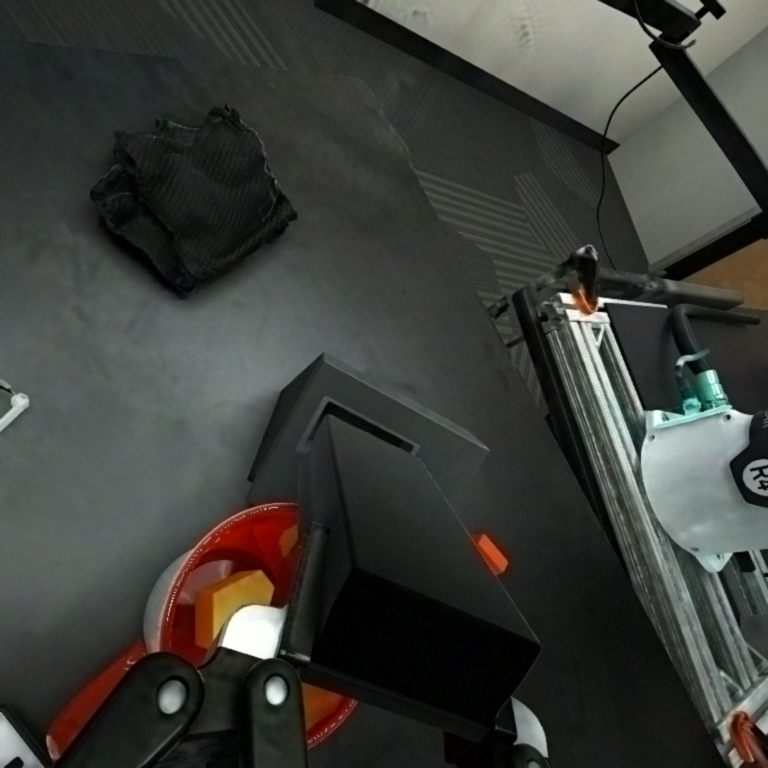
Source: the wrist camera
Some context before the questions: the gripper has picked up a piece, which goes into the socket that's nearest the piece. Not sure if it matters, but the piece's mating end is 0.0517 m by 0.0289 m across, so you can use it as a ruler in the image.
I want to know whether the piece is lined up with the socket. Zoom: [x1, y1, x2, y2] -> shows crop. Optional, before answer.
[160, 350, 540, 730]
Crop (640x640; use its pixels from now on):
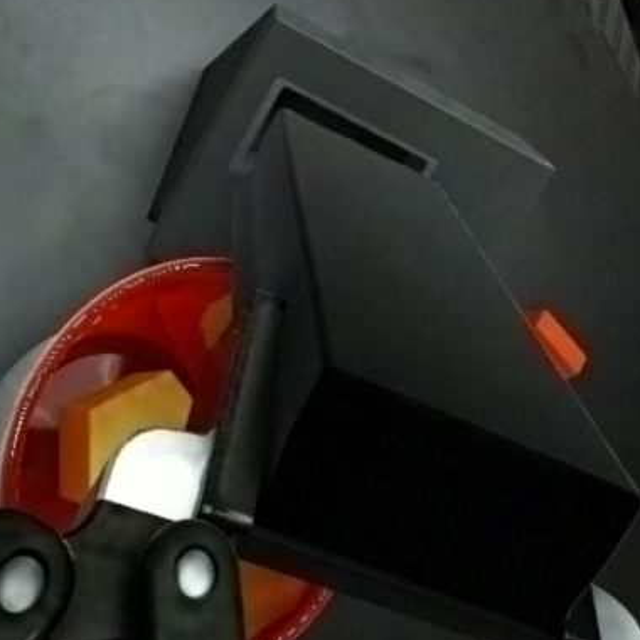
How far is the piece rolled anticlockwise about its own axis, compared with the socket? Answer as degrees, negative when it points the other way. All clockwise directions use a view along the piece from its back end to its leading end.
1
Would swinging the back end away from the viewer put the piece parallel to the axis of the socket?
no
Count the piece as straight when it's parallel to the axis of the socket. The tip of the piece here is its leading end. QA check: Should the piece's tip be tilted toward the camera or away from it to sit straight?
The tip should be tilted 3° away from the camera.
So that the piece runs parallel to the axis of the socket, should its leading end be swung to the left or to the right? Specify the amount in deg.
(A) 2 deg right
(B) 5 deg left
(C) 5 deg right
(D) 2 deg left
A
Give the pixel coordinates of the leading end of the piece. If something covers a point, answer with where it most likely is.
(337, 187)
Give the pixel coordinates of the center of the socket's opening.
(334, 164)
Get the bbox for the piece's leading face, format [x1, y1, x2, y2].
[232, 105, 438, 265]
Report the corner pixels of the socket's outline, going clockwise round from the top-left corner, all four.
(283, 84), (429, 161), (382, 240), (237, 167)
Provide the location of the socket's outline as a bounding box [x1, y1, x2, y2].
[237, 84, 429, 240]
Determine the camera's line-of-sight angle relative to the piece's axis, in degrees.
22
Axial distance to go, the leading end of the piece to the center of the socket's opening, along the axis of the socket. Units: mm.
25 mm
